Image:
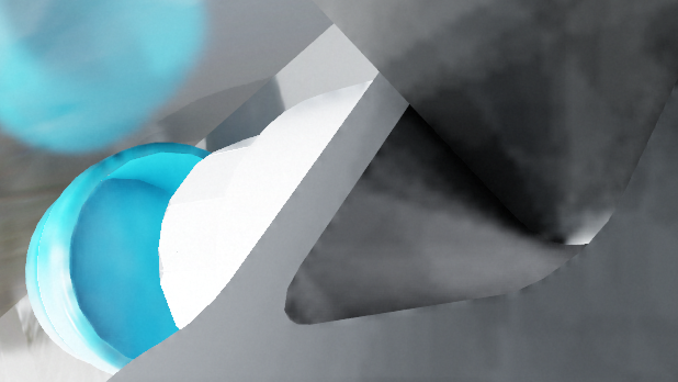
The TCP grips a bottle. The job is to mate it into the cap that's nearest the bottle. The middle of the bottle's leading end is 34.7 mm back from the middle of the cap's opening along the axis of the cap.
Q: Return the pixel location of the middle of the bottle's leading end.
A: (267, 253)

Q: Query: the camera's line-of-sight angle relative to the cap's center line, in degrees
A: 24 degrees

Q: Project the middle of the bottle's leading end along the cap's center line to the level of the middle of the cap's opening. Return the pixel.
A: (169, 273)

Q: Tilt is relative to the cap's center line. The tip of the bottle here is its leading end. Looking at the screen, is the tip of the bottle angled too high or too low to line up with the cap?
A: Too high

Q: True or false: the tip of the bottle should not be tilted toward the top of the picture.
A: True

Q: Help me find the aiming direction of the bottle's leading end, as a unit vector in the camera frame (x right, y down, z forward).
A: [-0.60, 0.15, 0.79]

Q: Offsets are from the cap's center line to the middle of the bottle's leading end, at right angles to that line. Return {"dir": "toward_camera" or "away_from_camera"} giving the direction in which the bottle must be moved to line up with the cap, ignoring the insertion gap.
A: {"dir": "away_from_camera"}

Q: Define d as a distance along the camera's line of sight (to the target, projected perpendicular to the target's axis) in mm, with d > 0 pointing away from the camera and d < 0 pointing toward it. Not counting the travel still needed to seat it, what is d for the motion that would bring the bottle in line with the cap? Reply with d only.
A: 1.4
